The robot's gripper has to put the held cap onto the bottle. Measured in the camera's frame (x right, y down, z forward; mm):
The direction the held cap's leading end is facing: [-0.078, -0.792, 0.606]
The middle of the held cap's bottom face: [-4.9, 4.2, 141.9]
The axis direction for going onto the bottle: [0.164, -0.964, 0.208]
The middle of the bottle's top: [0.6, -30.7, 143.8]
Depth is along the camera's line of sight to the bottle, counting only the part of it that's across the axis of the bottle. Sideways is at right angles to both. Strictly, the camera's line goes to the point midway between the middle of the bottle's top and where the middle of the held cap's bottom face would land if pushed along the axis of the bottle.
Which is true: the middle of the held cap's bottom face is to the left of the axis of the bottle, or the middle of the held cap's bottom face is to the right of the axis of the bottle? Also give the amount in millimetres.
Right, 1 mm
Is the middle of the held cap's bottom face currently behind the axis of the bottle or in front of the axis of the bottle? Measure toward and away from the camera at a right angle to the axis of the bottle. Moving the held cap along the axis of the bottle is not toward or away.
Behind
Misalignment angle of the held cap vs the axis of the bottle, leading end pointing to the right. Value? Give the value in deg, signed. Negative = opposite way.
-11.3
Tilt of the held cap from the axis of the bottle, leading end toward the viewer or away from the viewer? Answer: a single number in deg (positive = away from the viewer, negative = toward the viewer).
26.6
